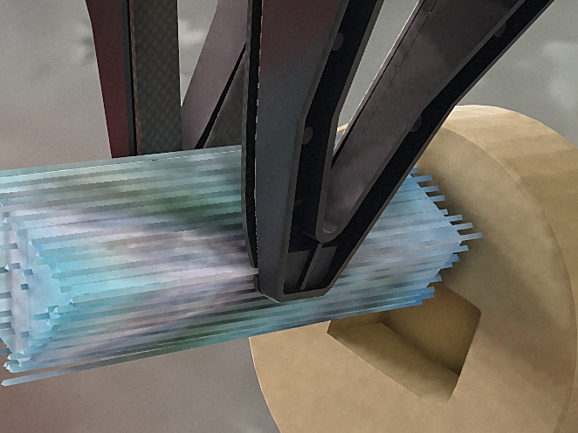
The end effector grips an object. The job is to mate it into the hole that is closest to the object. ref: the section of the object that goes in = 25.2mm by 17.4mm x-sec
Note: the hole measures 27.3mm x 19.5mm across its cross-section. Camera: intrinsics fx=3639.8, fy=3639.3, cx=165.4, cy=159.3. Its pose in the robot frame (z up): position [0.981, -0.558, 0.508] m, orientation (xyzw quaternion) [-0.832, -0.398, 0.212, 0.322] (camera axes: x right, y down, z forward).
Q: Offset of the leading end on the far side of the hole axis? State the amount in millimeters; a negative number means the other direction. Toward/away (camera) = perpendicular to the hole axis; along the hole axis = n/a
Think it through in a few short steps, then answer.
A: Leading end at (410, 217), hole at (403, 322)
Gap along the axis ≈ 1.3 mm
Pushed straight in, it lands at (415, 216)
Its miss has a component of 29.5 px closer to the camera
Scale that way ≈ 4.8 px/mm
Offset = 29.5 / 4.8 = 6.1 mm
So: -6.1
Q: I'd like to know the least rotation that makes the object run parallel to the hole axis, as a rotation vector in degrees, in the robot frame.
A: [1, 0, 0]
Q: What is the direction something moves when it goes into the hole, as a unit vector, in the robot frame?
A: [-0.10, 0.84, -0.53]
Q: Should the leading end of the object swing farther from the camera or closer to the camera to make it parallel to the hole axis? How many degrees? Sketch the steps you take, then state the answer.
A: Leading end at (410, 217)
50 mm back along its center line: (210, 245)
If it were straight, that would be at (207, 247)
The difference has a component of 2.9 px closer to the camera
At about 4.91 px/mm, that's 2.9 / 4.91 = 0.6 mm
Its back end leans asin(0.6 / 50) = 1° that way, so its leading end points farther from the camera
So: 1° closer
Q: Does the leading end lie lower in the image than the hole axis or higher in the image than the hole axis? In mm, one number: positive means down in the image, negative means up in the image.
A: -16.7
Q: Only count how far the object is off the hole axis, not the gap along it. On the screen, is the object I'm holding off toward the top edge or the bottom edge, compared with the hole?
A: top
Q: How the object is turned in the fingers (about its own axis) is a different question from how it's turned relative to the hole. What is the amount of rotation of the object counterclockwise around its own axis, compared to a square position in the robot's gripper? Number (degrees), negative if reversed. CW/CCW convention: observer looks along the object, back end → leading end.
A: -23
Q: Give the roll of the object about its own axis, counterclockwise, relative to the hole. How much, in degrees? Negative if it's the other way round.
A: -18
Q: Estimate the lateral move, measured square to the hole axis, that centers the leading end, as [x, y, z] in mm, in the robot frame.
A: [6.0, -8.4, -14.5]
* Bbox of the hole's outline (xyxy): [325, 231, 483, 415]
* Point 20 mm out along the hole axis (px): (325, 336)
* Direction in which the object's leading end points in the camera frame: [0.66, -0.08, 0.75]
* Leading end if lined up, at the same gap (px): (398, 323)
